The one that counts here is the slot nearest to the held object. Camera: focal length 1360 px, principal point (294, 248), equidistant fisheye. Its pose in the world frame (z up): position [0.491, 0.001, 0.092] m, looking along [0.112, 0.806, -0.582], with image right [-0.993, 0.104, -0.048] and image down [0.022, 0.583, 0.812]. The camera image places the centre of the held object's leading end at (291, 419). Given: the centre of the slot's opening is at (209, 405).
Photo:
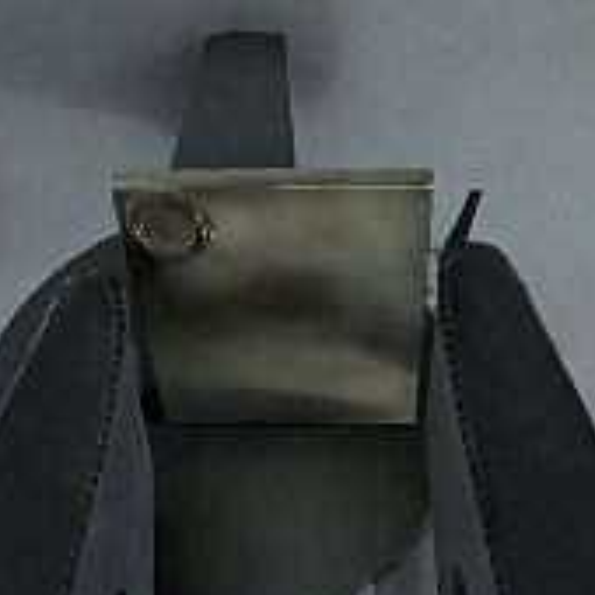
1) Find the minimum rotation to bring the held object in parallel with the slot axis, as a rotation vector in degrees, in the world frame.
[1, 0, 0]
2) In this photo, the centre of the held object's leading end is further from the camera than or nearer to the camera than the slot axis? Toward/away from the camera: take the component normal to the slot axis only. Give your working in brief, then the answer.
Leading end at (291, 419), slot at (209, 405)
Gap along the axis ≈ 1.1 mm
Pushed straight in, it lands at (292, 426)
Its miss has a component of 38.0 px nearer to the camera
Scale that way ≈ 11.31 px/mm
Offset = 38.0 / 11.31 = 3.4 mm
Final answer: nearer
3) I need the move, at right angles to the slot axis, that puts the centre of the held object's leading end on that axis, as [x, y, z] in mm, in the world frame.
[6.5, -0.1, -1.8]
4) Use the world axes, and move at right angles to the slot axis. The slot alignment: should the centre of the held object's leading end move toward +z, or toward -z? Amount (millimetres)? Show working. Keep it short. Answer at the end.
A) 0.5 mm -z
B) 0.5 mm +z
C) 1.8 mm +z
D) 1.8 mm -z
Move to the right ≈ -5.8 mm, along [-0.97, 0.02, -0.26]
Move further from the camera ≈ 3.4 mm, along [0.26, -0.01, -0.97]
z: -5.8 × -0.26 + 3.4 × -0.97 = -1.8 mm
Final answer: D
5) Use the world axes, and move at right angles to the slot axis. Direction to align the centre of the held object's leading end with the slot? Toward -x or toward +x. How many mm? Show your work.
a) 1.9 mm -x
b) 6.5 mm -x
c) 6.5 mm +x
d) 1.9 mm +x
Move to the right ≈ -5.8 mm, along [-0.97, 0.02, -0.26]
Move further from the camera ≈ 3.4 mm, along [0.26, -0.01, -0.97]
x: -5.8 × -0.97 + 3.4 × 0.26 = 6.5 mm
Final answer: c
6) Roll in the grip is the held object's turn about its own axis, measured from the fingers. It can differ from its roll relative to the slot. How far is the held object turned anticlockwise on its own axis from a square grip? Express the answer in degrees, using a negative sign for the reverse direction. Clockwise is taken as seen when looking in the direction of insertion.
-2
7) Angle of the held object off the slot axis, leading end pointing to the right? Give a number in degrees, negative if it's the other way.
0
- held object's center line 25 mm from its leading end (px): (254, 223)
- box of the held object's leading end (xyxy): [169, 408, 414, 428]
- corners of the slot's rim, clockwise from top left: (76, 384), (351, 385), (350, 426), (70, 424)
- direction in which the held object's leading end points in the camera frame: [0.09, 0.57, 0.81]
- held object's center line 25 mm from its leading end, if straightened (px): (256, 220)
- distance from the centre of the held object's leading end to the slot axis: 6.7 mm
